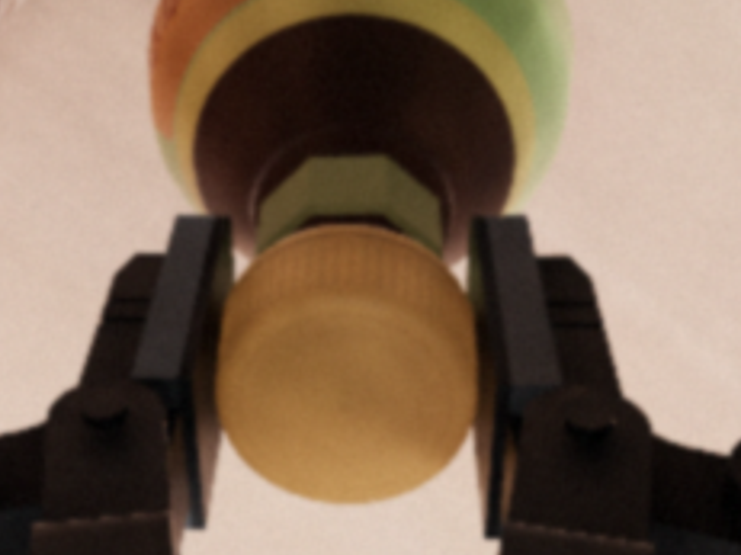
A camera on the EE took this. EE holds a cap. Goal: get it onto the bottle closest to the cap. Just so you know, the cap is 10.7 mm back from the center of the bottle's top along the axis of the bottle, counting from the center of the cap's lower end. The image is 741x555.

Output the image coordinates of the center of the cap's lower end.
(347, 333)

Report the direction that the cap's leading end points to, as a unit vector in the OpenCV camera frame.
[0.12, -0.50, 0.86]

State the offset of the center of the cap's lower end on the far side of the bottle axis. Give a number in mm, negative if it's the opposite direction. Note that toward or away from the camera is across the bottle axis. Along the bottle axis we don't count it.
0

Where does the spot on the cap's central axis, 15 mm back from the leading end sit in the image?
(345, 399)

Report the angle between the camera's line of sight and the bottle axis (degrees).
34 degrees

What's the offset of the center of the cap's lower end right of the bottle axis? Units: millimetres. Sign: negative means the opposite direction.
0

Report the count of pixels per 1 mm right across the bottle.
7.5

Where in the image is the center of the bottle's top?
(348, 283)

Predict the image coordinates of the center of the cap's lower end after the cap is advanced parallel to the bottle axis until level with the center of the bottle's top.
(348, 285)

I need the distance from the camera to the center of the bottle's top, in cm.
17.4 cm

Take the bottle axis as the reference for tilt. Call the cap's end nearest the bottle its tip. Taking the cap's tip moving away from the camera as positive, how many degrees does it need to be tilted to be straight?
-5°

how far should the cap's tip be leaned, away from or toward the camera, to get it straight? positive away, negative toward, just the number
-5°
